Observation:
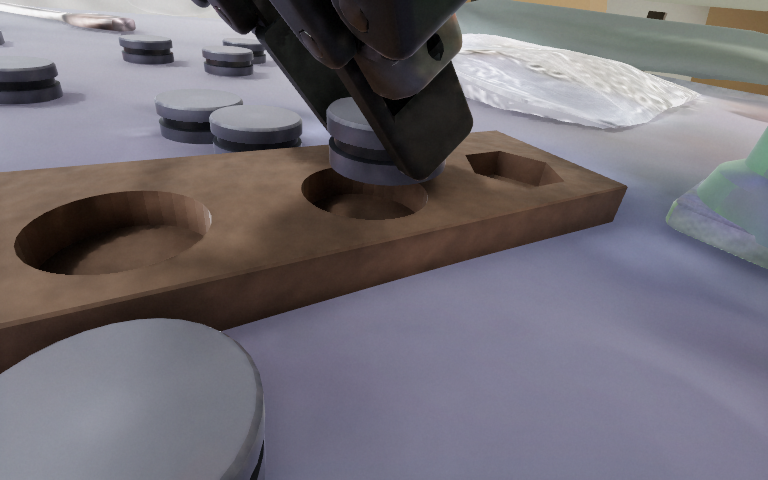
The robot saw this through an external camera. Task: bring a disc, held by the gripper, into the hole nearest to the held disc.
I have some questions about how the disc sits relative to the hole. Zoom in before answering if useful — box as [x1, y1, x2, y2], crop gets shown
[250, 80, 500, 330]
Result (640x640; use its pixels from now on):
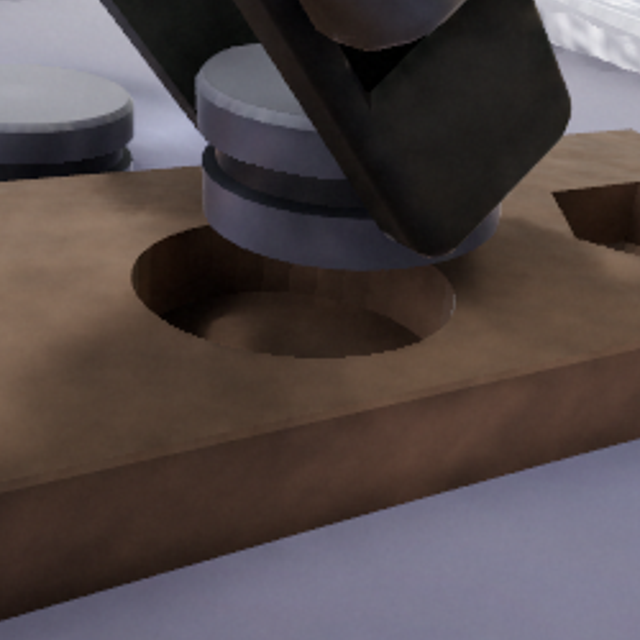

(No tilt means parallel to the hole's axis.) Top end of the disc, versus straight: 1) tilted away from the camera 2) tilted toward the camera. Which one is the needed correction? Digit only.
1

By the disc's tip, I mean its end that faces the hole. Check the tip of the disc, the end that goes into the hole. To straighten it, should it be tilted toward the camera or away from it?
Toward the camera

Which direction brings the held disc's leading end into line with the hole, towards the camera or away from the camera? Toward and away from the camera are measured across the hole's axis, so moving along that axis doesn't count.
towards

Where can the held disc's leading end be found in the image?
(351, 214)

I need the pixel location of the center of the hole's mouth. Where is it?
(295, 280)

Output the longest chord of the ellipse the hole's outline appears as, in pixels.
326 px

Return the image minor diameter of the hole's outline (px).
134 px

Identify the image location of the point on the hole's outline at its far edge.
(304, 222)

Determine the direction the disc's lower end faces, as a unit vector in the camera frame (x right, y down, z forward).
[-0.04, 0.84, 0.55]

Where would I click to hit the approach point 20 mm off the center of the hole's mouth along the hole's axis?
(311, 93)

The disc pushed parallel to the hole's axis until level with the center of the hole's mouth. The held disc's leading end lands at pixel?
(347, 249)
